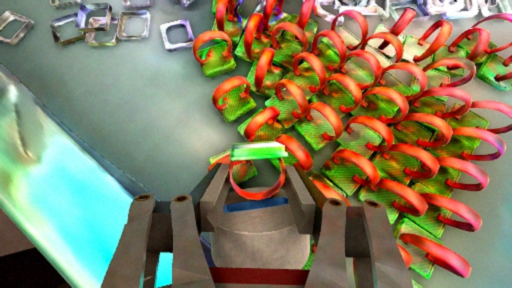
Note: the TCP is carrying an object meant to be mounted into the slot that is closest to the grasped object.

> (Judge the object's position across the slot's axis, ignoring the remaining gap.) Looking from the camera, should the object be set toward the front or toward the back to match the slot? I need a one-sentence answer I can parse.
It should be set toward the front.
